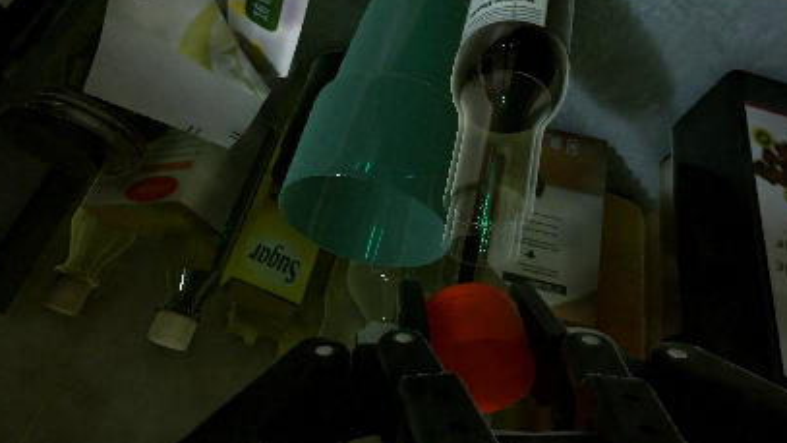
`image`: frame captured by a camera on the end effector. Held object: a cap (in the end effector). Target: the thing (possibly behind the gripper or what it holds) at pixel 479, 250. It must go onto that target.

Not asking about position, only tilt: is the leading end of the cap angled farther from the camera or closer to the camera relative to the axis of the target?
farther
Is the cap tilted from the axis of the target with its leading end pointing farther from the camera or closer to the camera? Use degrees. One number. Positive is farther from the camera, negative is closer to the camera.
+28
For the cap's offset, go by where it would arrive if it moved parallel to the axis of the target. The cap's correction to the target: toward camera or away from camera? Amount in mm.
Away from camera, 2.9 mm.
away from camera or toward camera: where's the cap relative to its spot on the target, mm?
toward camera, 2.9 mm
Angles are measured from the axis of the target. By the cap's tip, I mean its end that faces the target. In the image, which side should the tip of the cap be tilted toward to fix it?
Right
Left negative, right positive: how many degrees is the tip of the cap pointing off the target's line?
-15°
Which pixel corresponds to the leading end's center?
[467, 321]
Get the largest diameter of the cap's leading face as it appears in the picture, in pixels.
102
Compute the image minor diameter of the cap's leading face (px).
74
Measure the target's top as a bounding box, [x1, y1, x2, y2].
[441, 231, 518, 268]
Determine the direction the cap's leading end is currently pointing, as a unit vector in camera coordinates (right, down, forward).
[-0.01, -0.54, 0.84]
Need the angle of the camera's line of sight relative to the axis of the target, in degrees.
63
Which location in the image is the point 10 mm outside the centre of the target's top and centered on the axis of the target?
[475, 277]
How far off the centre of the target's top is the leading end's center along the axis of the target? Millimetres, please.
26.7 mm
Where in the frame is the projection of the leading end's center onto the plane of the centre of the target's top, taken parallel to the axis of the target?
[480, 246]
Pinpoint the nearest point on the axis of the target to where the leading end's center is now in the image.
[467, 324]
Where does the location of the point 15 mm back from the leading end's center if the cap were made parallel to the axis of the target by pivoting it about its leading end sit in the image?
[459, 369]
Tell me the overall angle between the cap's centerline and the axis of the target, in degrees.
32
